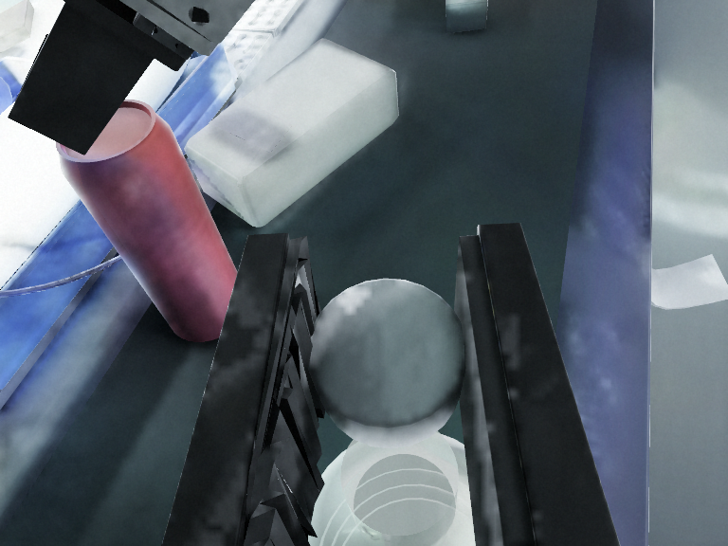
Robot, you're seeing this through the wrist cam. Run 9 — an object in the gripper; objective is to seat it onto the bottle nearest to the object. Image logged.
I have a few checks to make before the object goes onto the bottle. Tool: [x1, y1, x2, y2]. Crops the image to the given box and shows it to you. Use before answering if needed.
[240, 236, 550, 546]
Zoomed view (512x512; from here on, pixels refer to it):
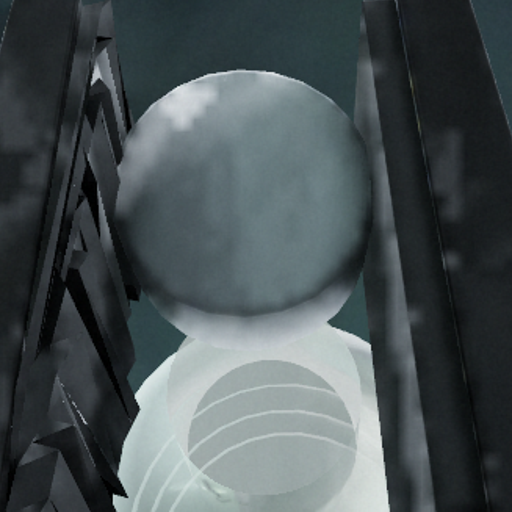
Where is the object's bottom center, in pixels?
(247, 233)
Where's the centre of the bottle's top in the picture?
(262, 390)
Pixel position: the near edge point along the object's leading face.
(265, 352)
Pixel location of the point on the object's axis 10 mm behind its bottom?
(243, 197)
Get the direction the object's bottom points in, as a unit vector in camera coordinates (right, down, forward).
[0.08, 0.51, 0.86]
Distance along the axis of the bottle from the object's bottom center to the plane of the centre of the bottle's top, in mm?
16.8 mm
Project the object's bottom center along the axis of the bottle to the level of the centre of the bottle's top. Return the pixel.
(256, 298)
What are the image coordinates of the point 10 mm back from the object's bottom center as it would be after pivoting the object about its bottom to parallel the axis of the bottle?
(240, 185)
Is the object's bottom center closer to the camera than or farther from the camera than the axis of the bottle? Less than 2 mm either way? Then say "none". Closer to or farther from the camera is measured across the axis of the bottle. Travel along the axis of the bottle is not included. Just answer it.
Farther
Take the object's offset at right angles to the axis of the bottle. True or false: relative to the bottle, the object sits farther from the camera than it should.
True
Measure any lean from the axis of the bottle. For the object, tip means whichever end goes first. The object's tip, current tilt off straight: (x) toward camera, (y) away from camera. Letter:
y
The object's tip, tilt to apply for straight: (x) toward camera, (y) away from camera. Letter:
x
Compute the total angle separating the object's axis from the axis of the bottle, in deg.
7
